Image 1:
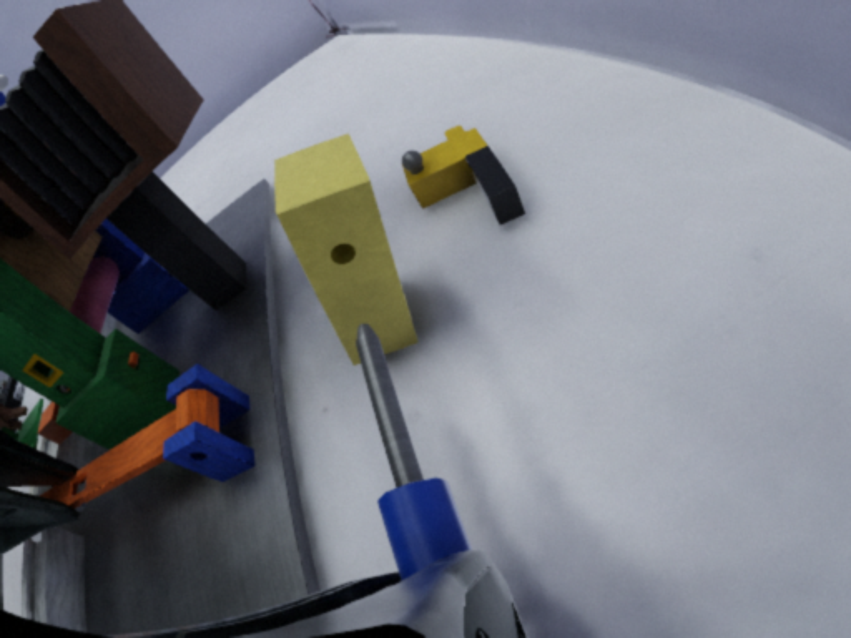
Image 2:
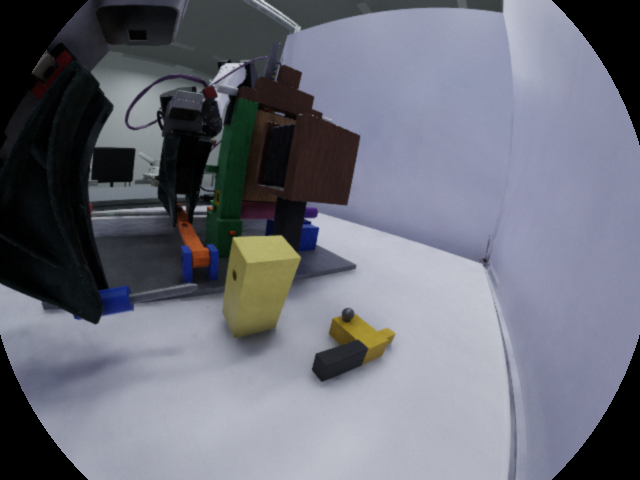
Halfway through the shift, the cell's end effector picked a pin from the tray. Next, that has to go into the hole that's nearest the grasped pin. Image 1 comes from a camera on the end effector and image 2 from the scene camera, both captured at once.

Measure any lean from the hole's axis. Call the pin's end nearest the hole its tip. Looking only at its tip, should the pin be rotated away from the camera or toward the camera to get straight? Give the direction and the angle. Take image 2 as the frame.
Away from the camera, 6°
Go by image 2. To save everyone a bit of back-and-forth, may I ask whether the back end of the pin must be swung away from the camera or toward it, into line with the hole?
Toward
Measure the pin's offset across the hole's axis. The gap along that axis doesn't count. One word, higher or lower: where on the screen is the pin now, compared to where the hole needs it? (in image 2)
lower
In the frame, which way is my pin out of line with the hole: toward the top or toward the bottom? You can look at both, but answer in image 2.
bottom
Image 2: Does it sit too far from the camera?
Yes.
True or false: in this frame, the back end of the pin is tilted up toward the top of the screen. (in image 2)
False
